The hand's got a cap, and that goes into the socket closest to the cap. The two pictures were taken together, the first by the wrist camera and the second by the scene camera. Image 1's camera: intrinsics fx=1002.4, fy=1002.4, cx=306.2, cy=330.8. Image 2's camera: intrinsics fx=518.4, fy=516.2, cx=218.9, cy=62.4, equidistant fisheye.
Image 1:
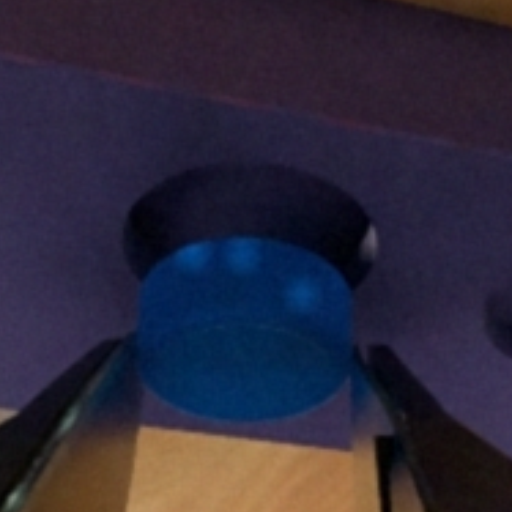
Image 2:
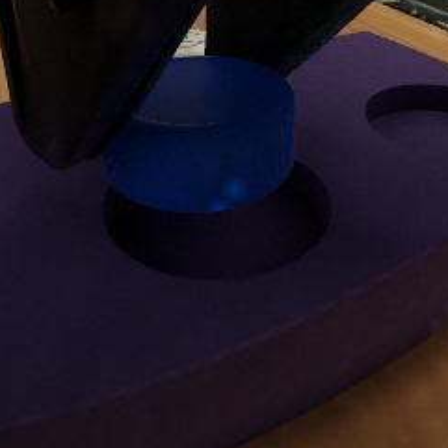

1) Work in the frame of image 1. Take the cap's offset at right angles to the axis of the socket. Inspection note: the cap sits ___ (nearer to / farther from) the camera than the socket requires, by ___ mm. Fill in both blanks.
Farther from, 4.9 mm
